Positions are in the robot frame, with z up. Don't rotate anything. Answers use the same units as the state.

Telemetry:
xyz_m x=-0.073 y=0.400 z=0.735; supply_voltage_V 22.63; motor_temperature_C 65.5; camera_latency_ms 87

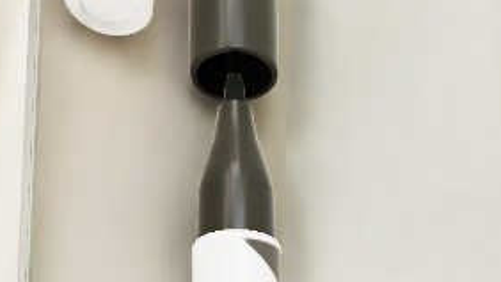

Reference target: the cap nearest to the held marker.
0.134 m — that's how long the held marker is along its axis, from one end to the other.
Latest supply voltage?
22.63 V
